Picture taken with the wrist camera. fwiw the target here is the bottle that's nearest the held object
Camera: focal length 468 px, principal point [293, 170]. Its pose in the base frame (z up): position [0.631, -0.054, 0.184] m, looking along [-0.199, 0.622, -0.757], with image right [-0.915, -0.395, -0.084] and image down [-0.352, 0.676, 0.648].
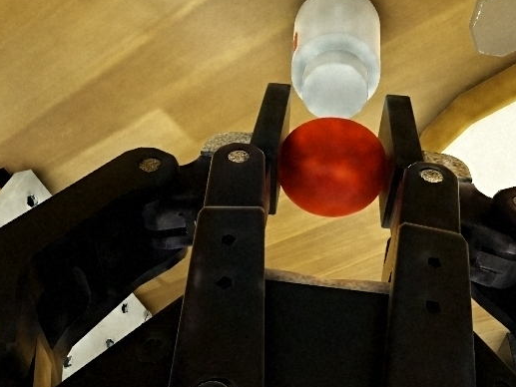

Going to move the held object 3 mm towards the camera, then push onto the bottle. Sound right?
No. Tilt the held object's rear end 3° away from the camera, pivoting on its leading end. Then make that move, and guide it straight on.

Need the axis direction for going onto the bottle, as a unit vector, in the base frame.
[0.00, 0.00, -1.00]

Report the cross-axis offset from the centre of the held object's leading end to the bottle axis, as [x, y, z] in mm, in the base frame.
[1.0, -2.4, 0.0]

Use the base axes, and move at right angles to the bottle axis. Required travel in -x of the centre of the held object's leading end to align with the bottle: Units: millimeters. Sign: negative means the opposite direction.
-1
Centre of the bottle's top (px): [334, 94]
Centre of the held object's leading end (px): [331, 162]
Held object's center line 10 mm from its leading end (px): [330, 184]
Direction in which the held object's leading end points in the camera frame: [0.10, -0.61, 0.79]
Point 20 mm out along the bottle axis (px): [333, 129]

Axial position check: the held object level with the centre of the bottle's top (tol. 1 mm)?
No
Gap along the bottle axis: 32 mm
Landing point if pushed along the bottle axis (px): [334, 101]
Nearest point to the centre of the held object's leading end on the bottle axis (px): [332, 154]
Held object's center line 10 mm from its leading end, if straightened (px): [331, 186]
